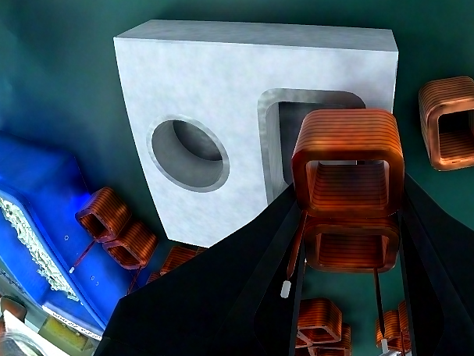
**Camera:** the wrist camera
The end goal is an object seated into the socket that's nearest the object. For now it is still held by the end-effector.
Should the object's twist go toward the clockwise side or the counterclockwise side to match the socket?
clockwise
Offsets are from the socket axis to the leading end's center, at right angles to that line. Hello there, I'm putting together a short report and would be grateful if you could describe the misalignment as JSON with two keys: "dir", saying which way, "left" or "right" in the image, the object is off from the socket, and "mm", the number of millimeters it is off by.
{"dir": "right", "mm": 13.9}
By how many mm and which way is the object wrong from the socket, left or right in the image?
13.9 mm right
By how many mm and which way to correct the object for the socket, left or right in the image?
13.9 mm left
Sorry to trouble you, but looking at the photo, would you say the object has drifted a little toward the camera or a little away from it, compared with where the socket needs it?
toward
